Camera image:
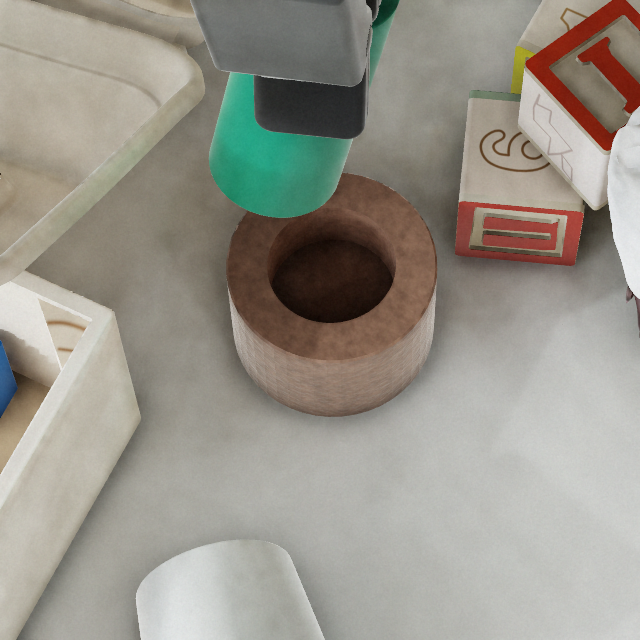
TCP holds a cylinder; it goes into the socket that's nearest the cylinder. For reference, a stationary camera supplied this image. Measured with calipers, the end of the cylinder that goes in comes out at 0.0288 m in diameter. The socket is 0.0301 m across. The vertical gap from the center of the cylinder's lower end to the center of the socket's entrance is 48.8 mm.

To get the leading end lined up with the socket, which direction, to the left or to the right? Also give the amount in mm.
11.6 mm right
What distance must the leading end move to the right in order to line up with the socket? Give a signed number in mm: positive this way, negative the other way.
11.6
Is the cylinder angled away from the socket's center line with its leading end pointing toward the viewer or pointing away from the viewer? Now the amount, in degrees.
10 degrees toward
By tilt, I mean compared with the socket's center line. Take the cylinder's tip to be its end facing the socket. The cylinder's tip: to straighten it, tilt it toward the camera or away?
Away, by 10°.
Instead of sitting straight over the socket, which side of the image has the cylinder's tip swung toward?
Left
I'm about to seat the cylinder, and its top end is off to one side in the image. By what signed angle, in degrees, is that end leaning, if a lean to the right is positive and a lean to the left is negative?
12°
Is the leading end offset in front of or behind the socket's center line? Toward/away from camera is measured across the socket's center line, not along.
Behind
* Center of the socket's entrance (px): (331, 264)
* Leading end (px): (274, 165)
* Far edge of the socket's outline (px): (328, 206)
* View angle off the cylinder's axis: 39 degrees
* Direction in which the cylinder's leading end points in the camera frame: [-0.19, 0.56, 0.81]
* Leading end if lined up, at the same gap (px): (328, 169)
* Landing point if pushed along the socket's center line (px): (281, 261)
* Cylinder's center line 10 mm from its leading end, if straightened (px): (272, 144)
